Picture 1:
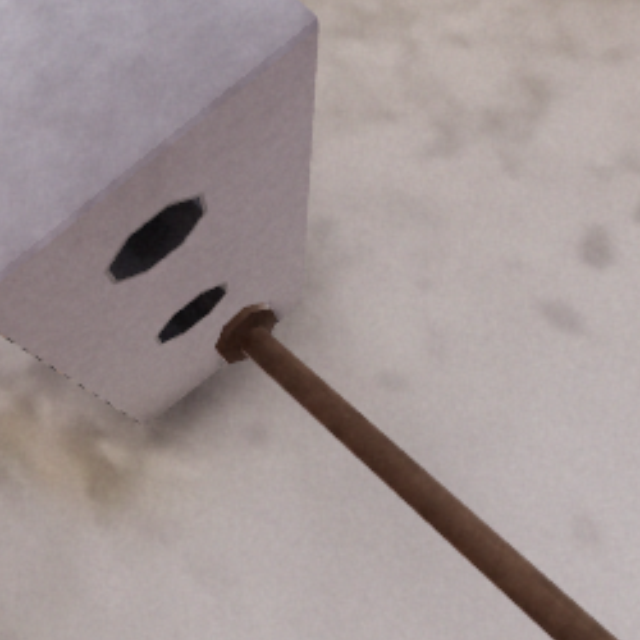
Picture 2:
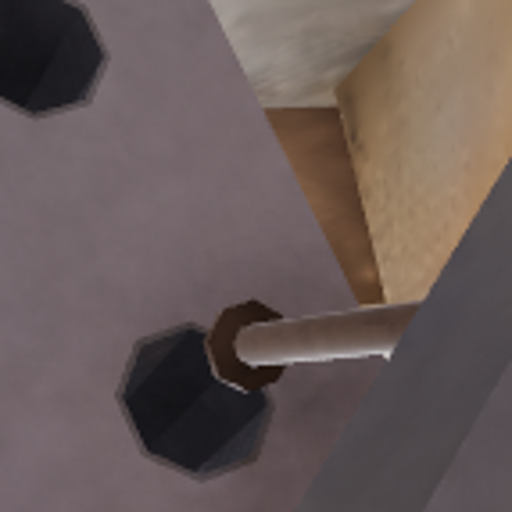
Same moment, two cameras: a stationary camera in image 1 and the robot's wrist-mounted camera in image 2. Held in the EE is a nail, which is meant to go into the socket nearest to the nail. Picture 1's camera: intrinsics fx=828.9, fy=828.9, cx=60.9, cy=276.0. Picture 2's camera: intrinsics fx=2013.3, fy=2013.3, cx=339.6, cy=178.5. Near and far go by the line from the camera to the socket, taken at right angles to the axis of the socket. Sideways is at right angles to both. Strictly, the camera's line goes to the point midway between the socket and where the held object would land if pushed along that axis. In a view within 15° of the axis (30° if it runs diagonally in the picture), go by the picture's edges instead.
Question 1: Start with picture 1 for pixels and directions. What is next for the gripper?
Tilt the nail's rear end 6 degrees left and 17 degrees farther from the camera, pivoting on its leading end. Then slide it straight in.
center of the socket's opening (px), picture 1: (157, 240)
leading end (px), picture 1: (242, 330)
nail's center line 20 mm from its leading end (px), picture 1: (416, 487)
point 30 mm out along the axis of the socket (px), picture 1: (374, 496)
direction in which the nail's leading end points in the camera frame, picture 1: [-0.53, -0.56, 0.63]
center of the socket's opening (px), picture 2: (196, 400)
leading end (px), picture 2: (246, 345)
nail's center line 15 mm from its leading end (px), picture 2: (337, 334)
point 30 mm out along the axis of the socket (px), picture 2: (353, 243)
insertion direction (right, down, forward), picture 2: [-0.39, 0.43, 0.81]
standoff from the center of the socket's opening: 12.1 mm
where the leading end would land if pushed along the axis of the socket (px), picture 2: (189, 402)
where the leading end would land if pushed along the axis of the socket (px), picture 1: (162, 236)
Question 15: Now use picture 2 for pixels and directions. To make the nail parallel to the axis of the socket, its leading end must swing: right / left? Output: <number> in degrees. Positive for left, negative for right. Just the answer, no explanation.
-4
